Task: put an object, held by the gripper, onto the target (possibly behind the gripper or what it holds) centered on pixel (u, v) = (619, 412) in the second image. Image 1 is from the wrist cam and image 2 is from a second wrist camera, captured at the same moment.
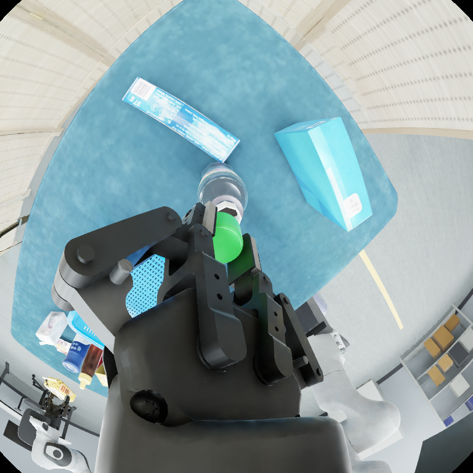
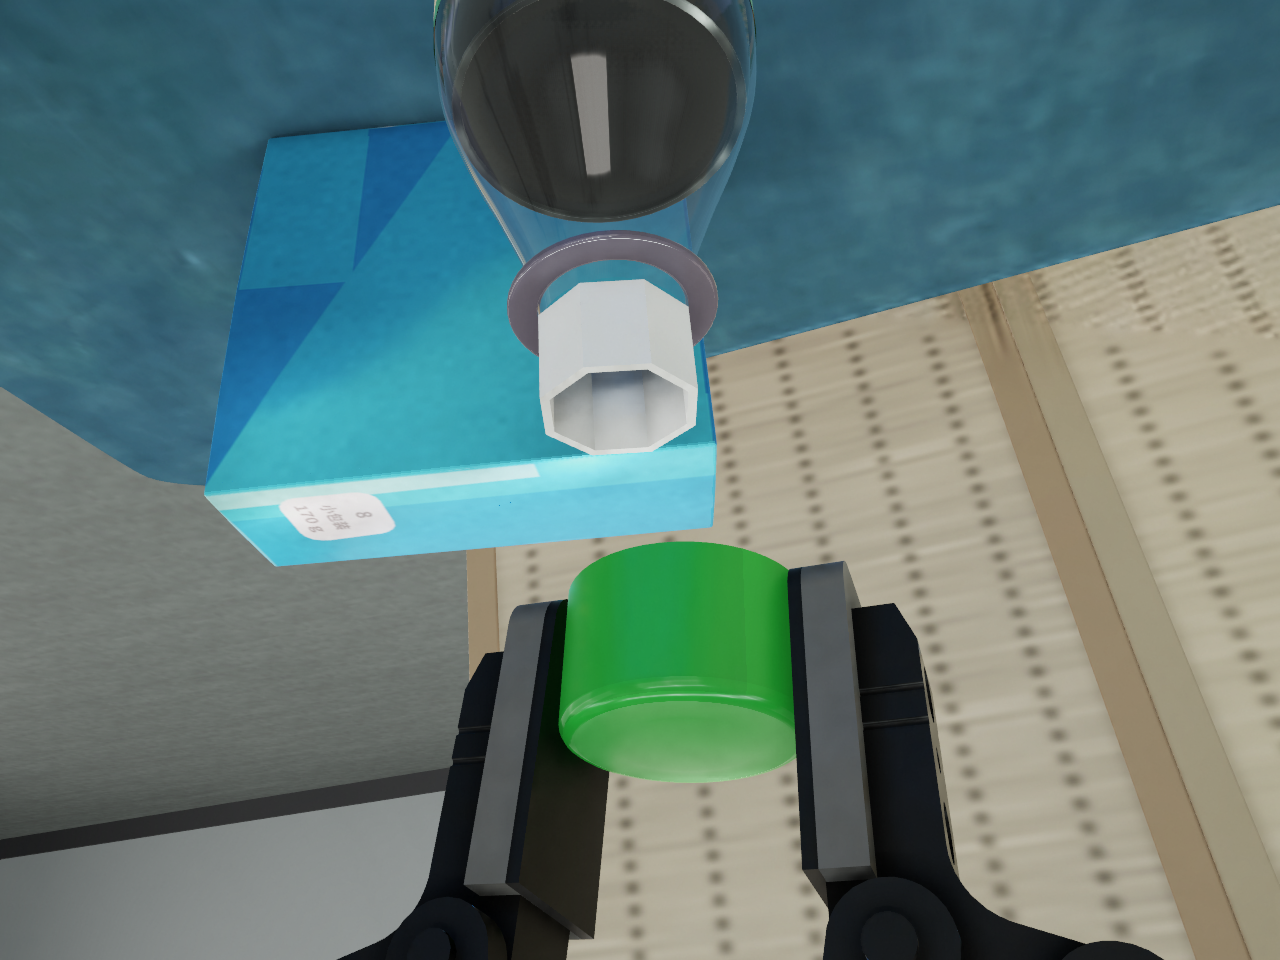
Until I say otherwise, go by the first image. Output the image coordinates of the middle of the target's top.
(227, 219)
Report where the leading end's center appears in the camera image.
(219, 231)
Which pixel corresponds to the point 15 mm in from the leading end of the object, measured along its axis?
(219, 242)
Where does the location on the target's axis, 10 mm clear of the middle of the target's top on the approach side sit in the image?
(228, 223)
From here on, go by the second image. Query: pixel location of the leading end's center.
(685, 603)
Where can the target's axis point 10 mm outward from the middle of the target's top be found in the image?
(623, 467)
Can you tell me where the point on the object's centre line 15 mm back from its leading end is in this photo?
(685, 712)
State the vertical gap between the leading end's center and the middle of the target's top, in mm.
35 mm
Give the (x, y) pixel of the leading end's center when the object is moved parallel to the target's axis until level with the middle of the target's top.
(665, 387)
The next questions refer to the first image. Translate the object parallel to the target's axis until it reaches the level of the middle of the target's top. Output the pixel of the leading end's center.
(217, 216)
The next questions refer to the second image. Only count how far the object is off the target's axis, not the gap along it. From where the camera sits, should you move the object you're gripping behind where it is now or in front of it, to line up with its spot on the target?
Behind
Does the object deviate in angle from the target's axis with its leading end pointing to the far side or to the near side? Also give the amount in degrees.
Far side, 4°
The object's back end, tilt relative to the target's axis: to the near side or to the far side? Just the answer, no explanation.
Near side
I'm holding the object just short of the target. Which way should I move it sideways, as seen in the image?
Left.
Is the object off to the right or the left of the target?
It's off to the right.
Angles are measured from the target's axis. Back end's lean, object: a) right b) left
b
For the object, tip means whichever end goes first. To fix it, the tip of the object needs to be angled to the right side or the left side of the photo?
It needs to be angled to the left side.
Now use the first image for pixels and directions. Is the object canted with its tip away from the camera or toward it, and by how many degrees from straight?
Tip toward the camera, 6°
